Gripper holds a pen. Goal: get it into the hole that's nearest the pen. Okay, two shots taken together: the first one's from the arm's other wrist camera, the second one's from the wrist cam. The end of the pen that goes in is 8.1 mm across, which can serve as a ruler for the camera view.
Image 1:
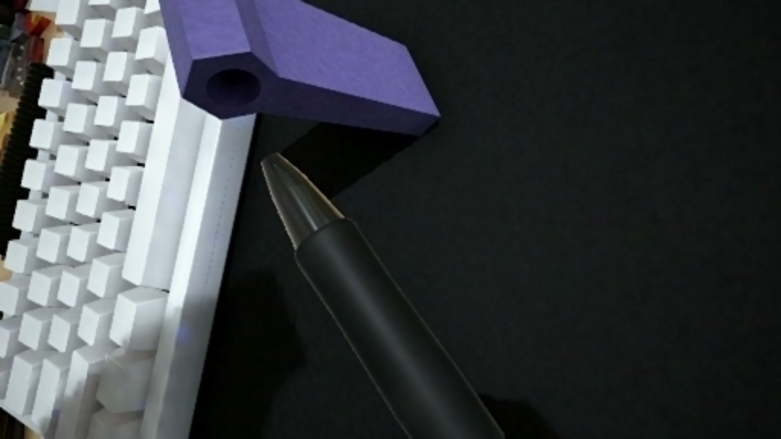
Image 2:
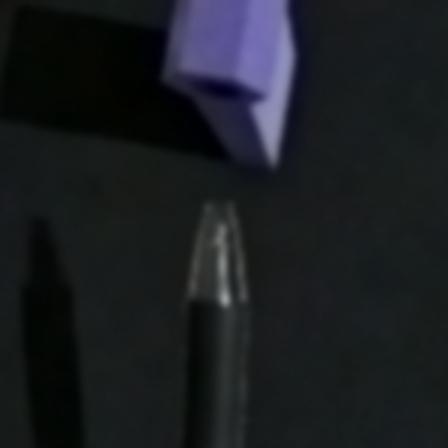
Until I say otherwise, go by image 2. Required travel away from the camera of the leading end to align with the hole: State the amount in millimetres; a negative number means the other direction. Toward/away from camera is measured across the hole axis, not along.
+0.3

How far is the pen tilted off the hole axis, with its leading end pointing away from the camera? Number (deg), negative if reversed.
-11

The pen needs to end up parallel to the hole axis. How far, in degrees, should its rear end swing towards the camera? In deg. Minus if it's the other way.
+11

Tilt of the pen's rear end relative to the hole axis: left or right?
right

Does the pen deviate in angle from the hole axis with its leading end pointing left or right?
left
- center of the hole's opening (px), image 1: [234, 88]
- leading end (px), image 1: [270, 160]
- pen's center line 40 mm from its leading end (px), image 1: [408, 359]
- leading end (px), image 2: [219, 201]
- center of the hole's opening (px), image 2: [215, 89]
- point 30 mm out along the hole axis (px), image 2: [183, 252]
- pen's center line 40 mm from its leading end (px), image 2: [213, 423]
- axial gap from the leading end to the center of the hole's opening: 19.9 mm
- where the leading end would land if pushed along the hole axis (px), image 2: [239, 94]
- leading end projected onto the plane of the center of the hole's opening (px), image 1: [244, 73]

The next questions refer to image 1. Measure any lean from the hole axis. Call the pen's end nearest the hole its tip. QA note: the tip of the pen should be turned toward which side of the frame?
Right
